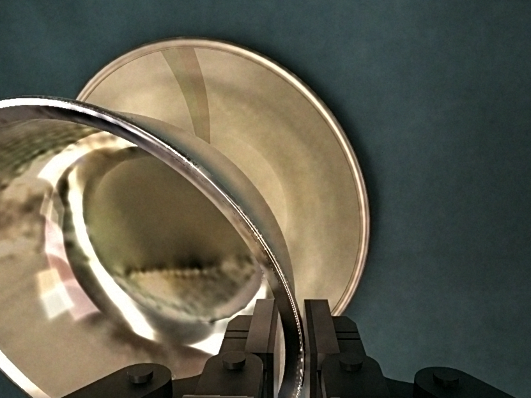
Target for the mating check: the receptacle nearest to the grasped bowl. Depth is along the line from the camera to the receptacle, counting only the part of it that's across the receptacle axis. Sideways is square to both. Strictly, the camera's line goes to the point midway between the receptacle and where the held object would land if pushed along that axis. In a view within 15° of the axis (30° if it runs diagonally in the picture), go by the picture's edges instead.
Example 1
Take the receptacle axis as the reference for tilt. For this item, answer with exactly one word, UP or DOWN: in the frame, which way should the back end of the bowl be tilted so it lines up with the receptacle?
UP

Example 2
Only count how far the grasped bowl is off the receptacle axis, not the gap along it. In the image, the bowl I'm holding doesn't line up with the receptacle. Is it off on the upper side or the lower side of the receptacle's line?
lower

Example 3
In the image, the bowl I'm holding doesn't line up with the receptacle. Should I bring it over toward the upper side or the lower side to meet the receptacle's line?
upper

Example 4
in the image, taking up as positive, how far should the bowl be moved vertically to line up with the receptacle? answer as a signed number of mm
+0.8 mm

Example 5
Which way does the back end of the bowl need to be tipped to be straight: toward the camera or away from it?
The back end needs to be tipped toward the camera.

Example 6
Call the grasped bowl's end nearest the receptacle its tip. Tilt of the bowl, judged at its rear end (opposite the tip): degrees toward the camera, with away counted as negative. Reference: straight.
-9°

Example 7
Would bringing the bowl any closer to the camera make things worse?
No

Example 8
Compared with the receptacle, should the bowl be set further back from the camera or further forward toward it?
Further forward
